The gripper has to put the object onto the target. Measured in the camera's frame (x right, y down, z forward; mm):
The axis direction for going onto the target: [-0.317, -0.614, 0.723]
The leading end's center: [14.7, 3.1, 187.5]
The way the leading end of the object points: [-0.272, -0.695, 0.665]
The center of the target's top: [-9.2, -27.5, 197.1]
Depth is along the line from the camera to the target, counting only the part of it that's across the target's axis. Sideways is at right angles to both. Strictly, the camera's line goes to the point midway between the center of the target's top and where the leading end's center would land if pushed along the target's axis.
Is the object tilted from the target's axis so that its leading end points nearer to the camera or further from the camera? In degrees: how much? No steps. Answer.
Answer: nearer, 4 degrees
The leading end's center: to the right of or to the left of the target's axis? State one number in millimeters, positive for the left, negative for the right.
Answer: -5.8
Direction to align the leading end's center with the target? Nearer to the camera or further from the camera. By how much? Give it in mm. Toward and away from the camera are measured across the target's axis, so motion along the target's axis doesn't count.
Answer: nearer, 21.3 mm
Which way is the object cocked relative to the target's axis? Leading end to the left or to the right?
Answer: right
